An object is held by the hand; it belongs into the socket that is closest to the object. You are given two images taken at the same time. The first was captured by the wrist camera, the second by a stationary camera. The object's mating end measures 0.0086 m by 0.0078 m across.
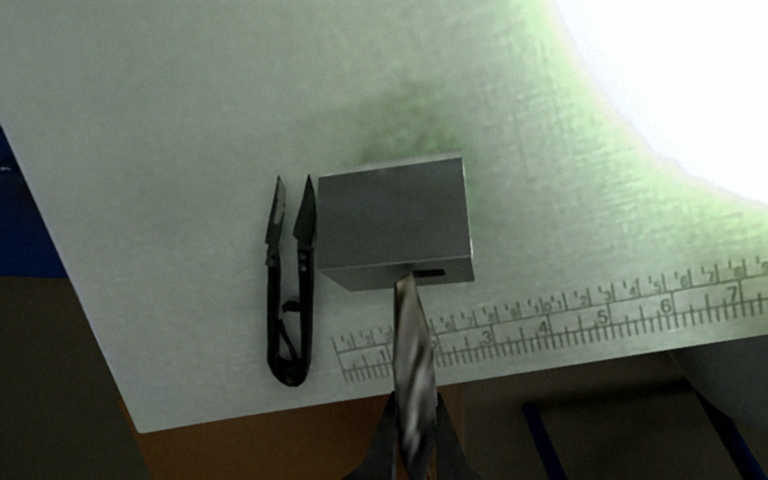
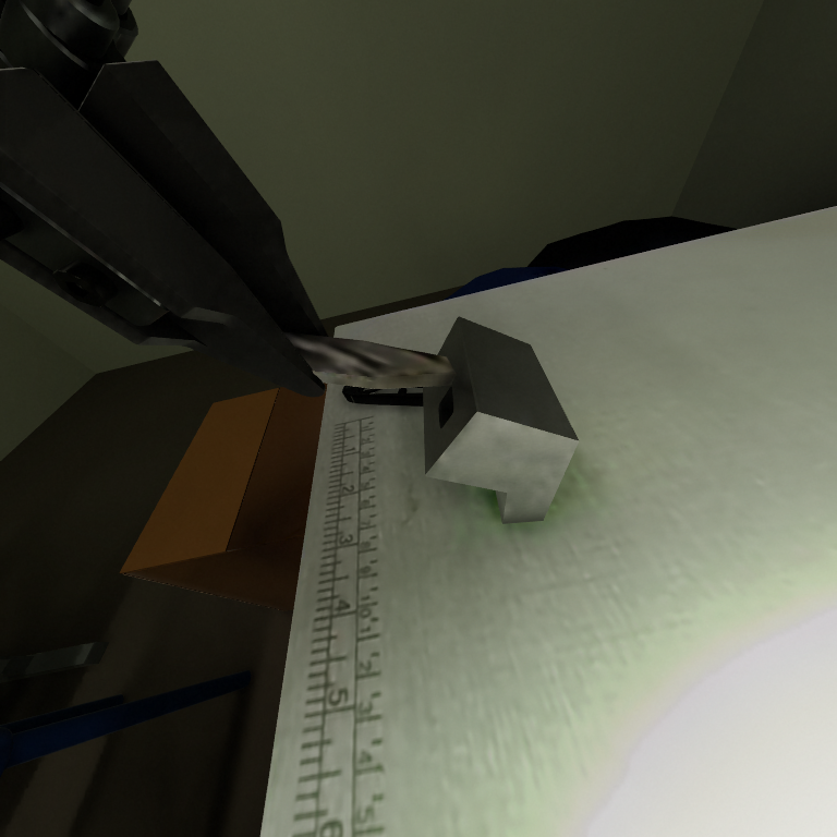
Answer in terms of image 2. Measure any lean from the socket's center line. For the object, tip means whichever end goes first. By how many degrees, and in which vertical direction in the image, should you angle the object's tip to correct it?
9° down
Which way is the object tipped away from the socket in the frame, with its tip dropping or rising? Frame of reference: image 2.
rising
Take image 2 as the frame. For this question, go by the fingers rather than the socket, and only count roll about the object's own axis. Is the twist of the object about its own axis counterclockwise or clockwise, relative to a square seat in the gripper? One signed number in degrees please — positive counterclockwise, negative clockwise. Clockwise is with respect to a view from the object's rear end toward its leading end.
-9
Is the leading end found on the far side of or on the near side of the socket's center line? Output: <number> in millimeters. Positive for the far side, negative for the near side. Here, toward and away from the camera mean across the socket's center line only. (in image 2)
-1.3
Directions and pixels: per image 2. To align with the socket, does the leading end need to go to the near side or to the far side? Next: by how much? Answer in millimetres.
far side, 1.3 mm
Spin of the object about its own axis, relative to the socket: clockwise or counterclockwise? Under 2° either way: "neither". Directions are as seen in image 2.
clockwise
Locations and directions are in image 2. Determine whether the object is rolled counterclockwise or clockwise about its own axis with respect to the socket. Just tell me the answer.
clockwise
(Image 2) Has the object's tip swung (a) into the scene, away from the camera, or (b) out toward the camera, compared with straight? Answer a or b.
b
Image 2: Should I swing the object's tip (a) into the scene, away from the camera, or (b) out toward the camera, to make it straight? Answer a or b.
a
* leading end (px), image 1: (407, 271)
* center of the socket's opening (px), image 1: (427, 273)
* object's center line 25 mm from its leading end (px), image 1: (411, 358)
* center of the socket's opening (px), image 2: (445, 407)
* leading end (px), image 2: (453, 376)
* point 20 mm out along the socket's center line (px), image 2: (381, 389)
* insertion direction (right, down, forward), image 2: [0.93, 0.24, 0.28]
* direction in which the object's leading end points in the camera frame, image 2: [0.99, 0.13, 0.08]
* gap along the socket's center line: 1.1 mm
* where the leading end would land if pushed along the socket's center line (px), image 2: (457, 377)
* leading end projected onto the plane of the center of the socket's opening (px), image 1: (407, 268)
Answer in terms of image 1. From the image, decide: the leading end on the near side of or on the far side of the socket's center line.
near side
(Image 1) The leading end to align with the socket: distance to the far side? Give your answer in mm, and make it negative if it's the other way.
7.5
